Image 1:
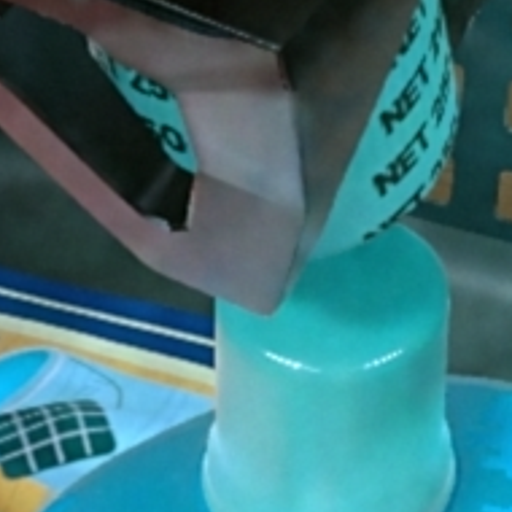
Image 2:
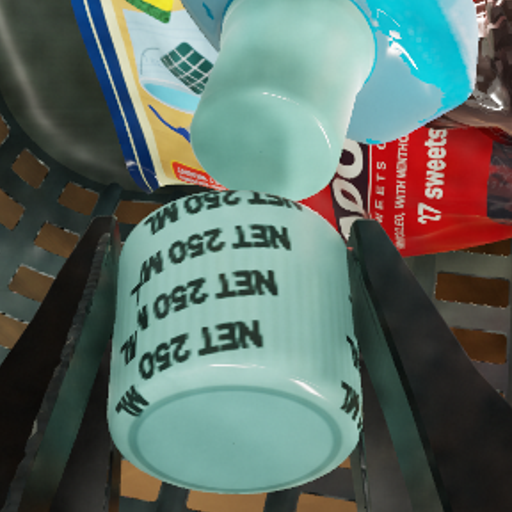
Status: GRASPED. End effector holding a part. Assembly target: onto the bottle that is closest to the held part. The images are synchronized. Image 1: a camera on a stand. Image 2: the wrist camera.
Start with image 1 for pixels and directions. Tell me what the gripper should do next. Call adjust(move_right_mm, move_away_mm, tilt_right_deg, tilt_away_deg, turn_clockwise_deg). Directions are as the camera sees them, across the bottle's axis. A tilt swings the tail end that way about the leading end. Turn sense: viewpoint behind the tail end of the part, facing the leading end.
adjust(4.3, -2.3, 8, 12, 0)
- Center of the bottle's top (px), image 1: (333, 282)
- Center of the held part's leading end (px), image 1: (292, 131)
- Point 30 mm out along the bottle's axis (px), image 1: (337, 59)
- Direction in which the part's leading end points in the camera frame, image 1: [0.03, 0.66, 0.75]
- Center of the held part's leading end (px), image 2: (234, 262)
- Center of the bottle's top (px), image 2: (261, 152)
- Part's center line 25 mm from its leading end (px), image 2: (234, 418)
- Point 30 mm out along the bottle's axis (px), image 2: (211, 301)
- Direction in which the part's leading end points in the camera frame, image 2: [0.02, -0.68, 0.73]
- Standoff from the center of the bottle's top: 19 mm
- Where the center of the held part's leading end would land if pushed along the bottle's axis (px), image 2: (262, 174)
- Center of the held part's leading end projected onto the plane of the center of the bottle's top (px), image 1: (291, 267)
